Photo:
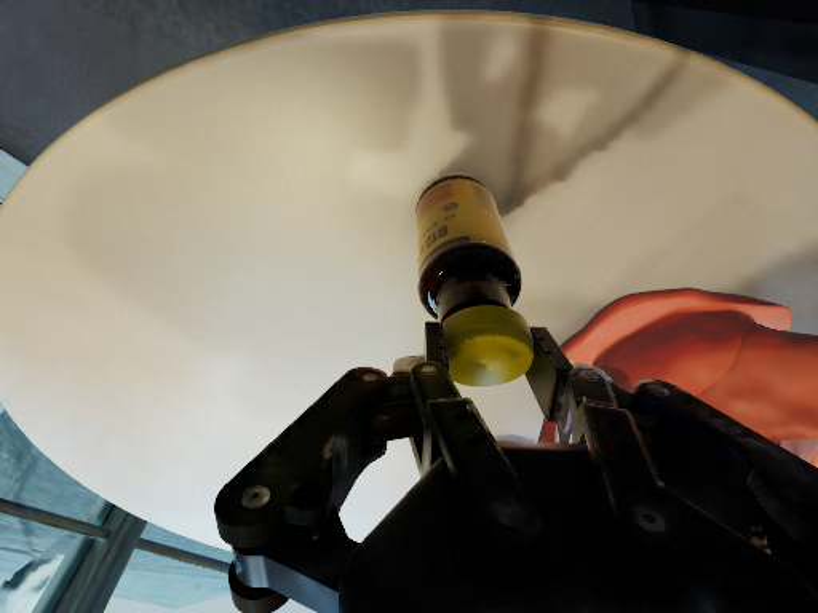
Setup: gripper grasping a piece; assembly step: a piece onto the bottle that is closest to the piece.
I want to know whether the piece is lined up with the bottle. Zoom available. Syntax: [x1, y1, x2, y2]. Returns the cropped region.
[390, 260, 550, 420]
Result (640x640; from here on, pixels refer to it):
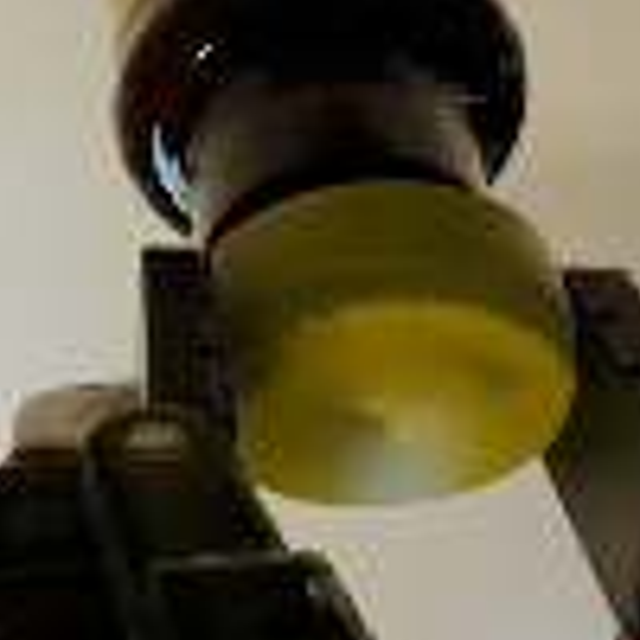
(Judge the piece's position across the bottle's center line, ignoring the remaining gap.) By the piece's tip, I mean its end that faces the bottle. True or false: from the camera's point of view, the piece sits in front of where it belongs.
False
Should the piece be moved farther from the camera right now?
No
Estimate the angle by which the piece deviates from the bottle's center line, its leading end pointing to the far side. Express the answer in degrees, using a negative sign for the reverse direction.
-7
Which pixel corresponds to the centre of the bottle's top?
(349, 269)
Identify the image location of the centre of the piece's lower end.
(369, 303)
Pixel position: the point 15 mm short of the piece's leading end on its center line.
(385, 421)
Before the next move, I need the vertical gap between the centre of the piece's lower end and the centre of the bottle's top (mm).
3 mm
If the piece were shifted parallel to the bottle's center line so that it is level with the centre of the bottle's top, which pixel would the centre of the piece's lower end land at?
(366, 286)
